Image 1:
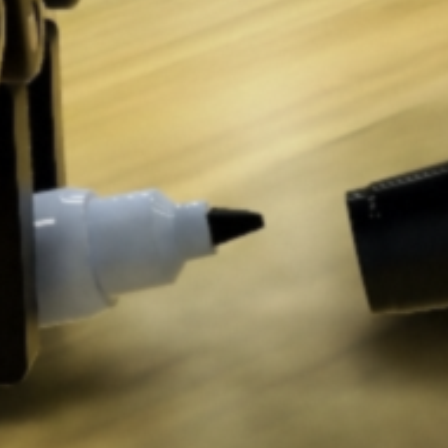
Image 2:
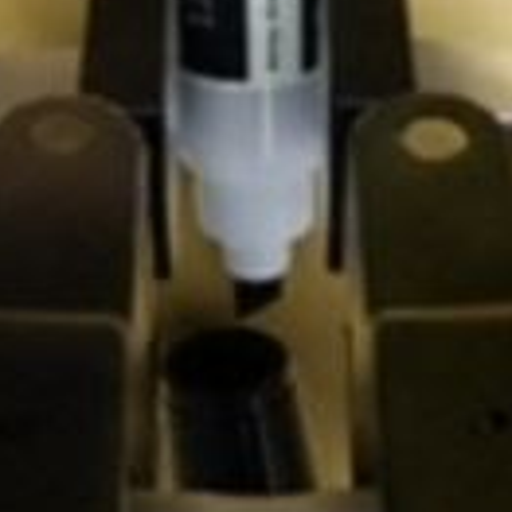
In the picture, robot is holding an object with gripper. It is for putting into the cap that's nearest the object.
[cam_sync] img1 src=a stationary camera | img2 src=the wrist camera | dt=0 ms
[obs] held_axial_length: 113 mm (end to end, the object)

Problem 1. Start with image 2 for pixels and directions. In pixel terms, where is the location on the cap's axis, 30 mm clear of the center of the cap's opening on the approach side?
[189, 141]
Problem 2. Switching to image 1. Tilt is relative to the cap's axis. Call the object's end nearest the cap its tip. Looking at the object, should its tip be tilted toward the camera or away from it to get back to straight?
away
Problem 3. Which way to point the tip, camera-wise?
Away from the camera.
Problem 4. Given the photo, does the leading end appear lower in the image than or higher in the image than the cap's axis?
higher
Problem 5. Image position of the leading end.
[265, 218]
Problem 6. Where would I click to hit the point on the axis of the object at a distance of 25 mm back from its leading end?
[67, 256]
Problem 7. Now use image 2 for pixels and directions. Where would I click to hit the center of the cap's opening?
[224, 360]
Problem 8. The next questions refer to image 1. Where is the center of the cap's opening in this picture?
[358, 254]
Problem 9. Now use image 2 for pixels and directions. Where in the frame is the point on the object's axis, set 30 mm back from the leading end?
[242, 74]
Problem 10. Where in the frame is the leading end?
[251, 315]
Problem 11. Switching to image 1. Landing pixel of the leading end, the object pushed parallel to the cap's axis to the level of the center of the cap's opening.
[346, 200]
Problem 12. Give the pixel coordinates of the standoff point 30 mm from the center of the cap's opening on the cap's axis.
[114, 306]
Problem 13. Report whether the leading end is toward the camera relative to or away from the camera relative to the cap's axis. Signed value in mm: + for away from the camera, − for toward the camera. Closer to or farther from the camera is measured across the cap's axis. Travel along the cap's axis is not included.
1.7
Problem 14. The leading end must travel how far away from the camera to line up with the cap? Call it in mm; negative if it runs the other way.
-1.7
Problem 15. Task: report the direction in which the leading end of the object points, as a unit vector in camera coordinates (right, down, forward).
[0.97, -0.19, -0.16]
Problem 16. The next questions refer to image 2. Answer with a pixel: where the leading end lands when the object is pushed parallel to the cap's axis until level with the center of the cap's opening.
[261, 384]
